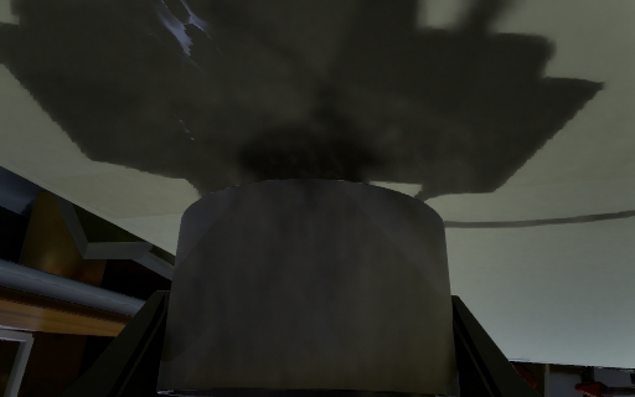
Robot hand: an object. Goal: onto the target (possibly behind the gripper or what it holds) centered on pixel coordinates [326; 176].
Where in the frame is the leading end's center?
(312, 235)

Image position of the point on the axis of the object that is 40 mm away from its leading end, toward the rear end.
(309, 367)

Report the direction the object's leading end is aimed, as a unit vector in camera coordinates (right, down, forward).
[0.02, -0.91, 0.41]

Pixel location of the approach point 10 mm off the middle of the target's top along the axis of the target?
(324, 205)

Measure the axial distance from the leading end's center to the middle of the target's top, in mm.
18.3 mm

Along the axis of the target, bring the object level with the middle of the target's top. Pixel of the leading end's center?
(317, 182)

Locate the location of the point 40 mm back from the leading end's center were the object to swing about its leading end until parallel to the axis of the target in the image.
(301, 367)

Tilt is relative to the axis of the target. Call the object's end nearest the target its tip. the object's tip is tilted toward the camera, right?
no

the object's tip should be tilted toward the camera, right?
yes

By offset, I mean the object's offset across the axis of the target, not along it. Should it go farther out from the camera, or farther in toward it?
Farther in toward the camera, 6.0 mm.

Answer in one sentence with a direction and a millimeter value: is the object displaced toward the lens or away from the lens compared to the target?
It is displaced 6.0 mm away from the lens.

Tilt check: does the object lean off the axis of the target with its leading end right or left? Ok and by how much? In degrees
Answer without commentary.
left, 3°

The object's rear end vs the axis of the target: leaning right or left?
right
